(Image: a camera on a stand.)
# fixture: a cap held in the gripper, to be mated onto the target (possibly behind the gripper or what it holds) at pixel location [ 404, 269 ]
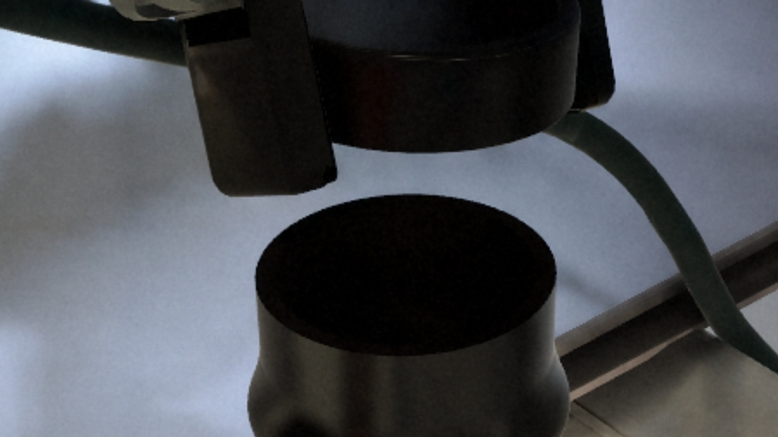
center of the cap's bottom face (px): (414, 91)
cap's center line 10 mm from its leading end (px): (417, 25)
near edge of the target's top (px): (405, 355)
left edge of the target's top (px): (253, 272)
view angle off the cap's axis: 68°
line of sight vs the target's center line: 58°
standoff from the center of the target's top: 9.6 mm
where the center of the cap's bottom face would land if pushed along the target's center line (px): (415, 150)
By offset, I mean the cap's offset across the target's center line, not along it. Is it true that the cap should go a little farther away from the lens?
No
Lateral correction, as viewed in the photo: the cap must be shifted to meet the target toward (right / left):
Left
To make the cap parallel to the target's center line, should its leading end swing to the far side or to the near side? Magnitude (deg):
6° to the far side
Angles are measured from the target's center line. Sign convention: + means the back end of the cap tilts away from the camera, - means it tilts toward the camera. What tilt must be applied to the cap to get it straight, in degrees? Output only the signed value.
-6
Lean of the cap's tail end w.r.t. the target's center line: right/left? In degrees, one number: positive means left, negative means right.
-3
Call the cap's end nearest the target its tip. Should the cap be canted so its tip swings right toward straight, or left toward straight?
Right
